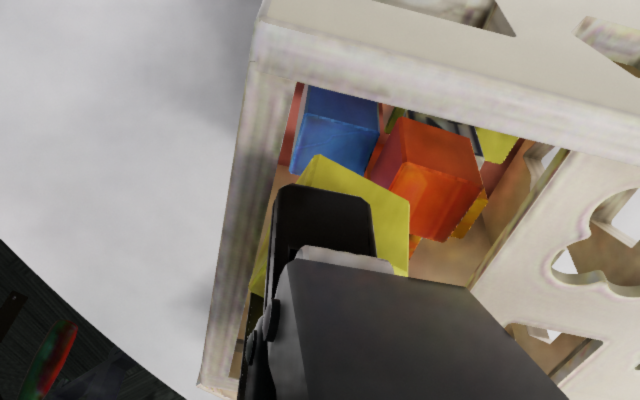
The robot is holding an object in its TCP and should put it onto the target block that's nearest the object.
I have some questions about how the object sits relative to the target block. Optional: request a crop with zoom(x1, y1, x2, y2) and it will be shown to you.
zoom(150, 20, 530, 400)
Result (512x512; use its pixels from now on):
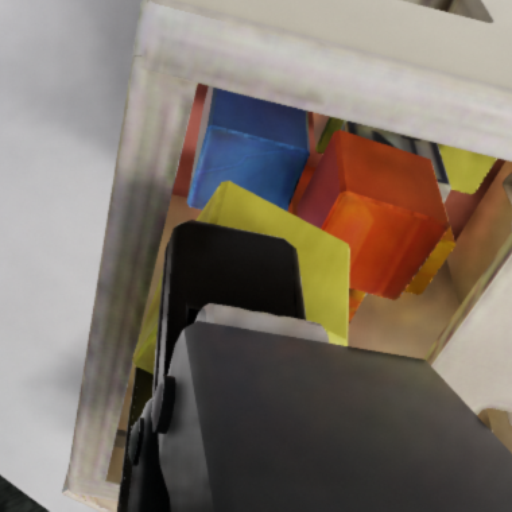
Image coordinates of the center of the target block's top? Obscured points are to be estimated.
(246, 181)
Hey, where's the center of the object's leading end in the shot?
(253, 257)
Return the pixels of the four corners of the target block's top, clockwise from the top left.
(207, 125), (312, 152), (280, 230), (184, 207)
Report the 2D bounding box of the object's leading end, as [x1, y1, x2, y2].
[161, 175, 353, 327]
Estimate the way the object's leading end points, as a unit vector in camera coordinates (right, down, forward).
[0.15, -0.62, 0.77]
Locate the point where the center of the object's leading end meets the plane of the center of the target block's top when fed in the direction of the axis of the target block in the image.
(259, 132)
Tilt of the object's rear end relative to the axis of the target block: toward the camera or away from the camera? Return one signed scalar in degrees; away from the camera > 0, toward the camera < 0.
-2
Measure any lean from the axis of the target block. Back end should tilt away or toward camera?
away
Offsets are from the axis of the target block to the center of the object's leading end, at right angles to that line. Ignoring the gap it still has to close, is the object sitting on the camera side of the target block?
Yes
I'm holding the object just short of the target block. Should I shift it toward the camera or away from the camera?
I should shift it away from the camera.
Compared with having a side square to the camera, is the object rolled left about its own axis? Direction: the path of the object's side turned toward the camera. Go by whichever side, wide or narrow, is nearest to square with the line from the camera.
no
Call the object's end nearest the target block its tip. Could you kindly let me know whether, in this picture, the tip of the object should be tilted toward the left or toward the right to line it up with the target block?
The tip should be tilted toward the left.
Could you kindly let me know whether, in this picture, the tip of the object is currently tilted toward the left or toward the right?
The tip is tilted toward the right.
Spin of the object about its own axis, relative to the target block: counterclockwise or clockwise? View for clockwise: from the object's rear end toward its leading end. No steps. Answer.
clockwise
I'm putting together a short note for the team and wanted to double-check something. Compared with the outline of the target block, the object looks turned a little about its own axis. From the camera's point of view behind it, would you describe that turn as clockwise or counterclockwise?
Clockwise
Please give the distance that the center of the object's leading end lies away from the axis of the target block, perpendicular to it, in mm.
17
